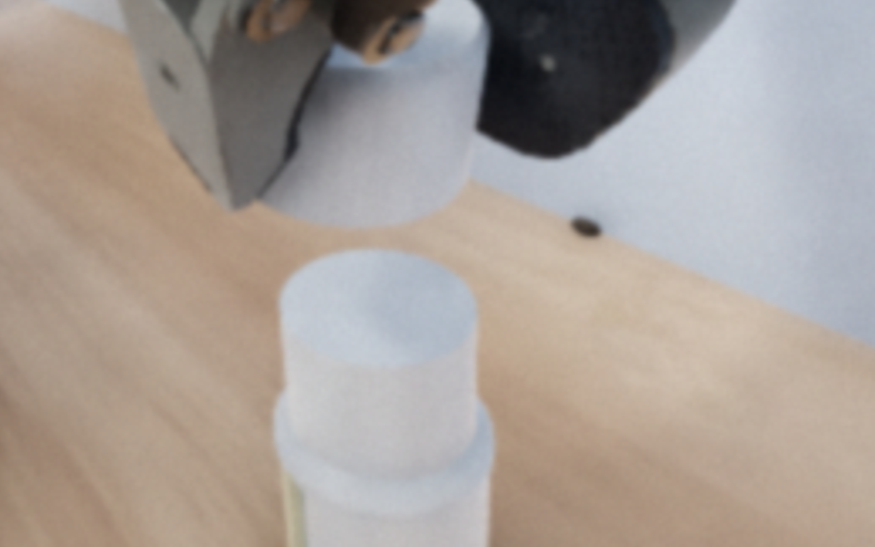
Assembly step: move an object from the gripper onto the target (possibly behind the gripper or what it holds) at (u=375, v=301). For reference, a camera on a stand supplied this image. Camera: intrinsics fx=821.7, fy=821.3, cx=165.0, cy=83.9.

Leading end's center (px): (343, 152)
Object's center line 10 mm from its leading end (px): (347, 96)
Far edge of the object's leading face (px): (343, 92)
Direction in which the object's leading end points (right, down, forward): [0.06, 0.87, 0.49]
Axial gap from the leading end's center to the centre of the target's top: 29 mm
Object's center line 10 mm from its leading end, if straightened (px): (340, 92)
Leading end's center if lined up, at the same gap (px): (369, 146)
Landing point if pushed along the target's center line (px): (351, 308)
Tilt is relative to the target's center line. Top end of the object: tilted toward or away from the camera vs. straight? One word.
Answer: toward
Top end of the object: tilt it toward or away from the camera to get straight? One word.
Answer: away
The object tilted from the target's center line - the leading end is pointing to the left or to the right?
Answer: Left
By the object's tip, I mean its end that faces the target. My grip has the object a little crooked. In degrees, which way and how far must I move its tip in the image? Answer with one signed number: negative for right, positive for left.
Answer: -5.3°
